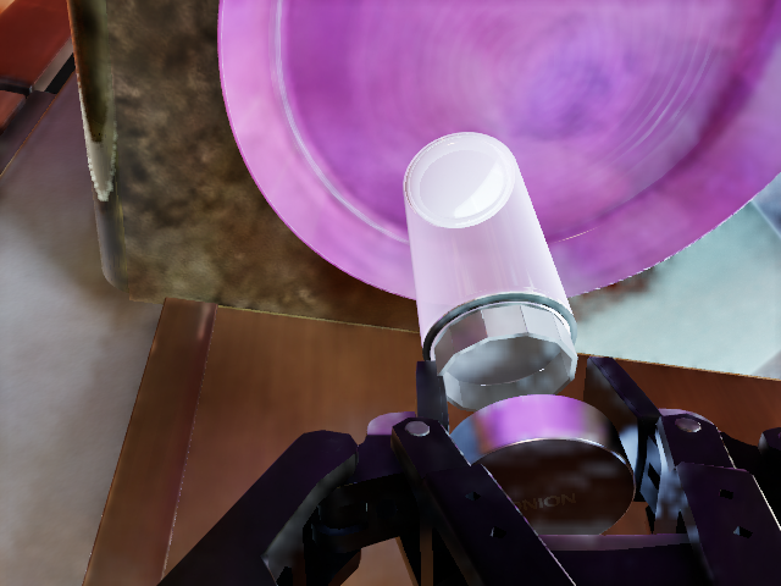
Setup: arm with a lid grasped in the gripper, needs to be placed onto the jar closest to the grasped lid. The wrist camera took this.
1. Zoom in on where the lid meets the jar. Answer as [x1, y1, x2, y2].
[400, 256, 730, 586]
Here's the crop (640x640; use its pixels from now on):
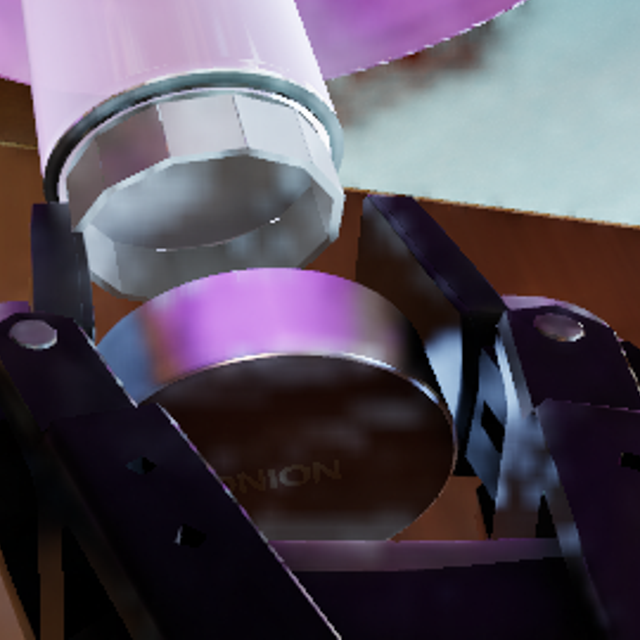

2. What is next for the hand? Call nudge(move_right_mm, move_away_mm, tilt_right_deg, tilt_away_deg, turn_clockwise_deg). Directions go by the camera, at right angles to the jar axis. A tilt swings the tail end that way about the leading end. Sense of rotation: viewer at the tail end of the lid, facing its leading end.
nudge(-0.6, -4.4, 0, 13, 0)
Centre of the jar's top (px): (208, 234)
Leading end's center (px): (250, 389)
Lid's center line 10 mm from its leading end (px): (266, 457)
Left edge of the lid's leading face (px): (83, 420)
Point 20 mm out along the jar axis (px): (239, 366)
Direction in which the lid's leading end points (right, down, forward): [0.00, -0.57, 0.82]
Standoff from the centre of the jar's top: 21 mm
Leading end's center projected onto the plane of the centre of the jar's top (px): (216, 250)
